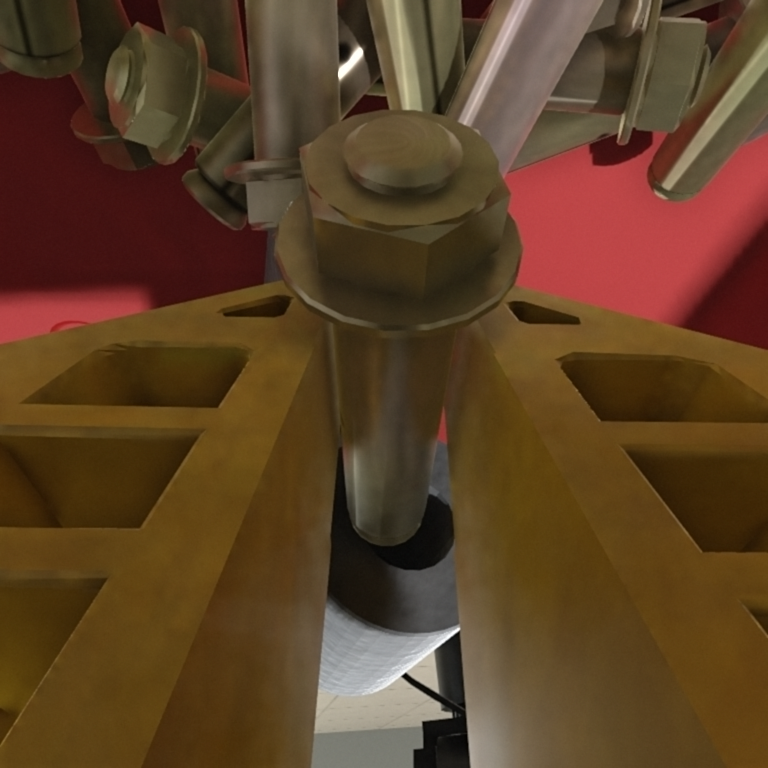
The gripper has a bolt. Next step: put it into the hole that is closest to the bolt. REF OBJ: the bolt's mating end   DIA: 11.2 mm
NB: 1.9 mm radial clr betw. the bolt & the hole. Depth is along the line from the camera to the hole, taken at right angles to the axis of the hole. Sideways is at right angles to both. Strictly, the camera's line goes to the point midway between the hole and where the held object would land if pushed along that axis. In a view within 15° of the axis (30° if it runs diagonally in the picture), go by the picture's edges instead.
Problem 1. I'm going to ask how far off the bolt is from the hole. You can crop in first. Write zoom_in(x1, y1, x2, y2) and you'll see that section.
zoom_in(210, 290, 520, 600)
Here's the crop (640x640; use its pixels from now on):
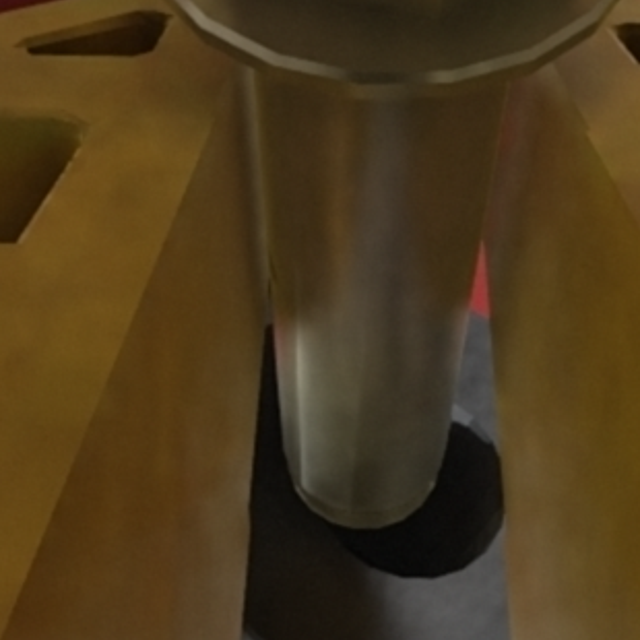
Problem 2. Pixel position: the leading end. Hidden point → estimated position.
[363, 458]
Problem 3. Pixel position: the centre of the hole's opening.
[410, 478]
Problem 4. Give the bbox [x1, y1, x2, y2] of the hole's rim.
[311, 386, 507, 579]
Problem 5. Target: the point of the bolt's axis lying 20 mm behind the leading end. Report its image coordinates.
[370, 318]
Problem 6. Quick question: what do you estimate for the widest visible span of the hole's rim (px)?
204 px
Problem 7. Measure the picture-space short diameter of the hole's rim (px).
181 px
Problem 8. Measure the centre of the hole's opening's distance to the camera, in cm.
9.4 cm
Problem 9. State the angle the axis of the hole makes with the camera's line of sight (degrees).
27°
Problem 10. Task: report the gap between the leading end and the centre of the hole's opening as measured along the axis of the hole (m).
0.003 m
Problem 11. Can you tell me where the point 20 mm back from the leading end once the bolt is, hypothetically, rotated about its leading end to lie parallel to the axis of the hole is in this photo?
[437, 321]
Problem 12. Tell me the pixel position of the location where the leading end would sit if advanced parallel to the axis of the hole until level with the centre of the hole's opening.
[353, 476]
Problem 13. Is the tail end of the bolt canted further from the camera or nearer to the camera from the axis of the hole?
Nearer
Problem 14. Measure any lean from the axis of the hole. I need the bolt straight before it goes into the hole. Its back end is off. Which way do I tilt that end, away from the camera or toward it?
Away from the camera.
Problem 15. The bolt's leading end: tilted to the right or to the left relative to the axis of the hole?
Right
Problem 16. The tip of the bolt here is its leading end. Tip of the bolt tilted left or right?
Right
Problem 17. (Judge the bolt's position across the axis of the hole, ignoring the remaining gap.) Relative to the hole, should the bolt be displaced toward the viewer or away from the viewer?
Away from the viewer
